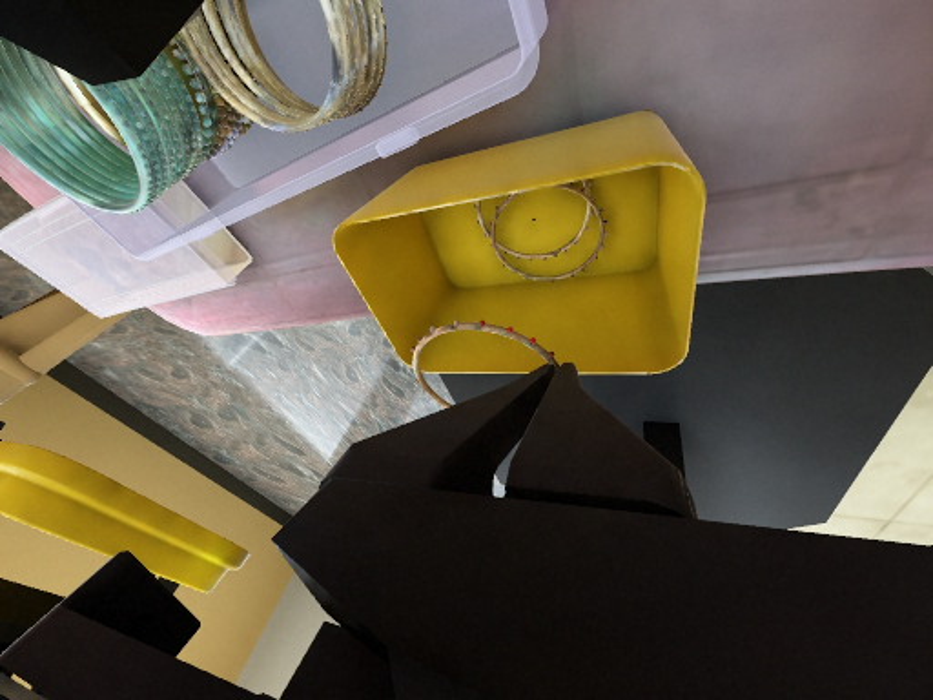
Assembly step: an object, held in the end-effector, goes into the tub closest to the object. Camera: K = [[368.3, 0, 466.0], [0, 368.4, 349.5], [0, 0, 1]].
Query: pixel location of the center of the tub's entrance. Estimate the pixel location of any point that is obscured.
[503, 300]
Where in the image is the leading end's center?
[487, 378]
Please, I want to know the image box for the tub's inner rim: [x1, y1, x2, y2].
[325, 153, 705, 371]
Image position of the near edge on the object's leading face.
[506, 323]
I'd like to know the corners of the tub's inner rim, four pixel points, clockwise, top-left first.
[325, 229], [705, 153], [681, 371], [408, 370]
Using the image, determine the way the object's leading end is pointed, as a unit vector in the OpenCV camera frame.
[0.27, -0.71, 0.64]
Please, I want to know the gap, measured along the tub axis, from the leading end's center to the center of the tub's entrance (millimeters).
29.7 mm
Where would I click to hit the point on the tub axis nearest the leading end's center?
[484, 355]
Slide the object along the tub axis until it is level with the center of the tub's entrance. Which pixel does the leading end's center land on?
[505, 324]
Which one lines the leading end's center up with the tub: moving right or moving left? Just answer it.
left
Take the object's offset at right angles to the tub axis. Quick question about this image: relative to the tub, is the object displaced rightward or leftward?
It's displaced rightward.
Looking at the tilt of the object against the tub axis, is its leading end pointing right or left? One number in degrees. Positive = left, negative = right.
0
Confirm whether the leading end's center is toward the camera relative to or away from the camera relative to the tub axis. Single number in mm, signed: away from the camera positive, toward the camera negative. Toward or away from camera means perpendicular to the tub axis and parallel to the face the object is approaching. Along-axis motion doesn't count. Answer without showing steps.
11.5
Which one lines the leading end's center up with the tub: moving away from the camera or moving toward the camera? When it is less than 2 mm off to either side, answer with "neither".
toward
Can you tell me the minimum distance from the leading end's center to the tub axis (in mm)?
11.9 mm
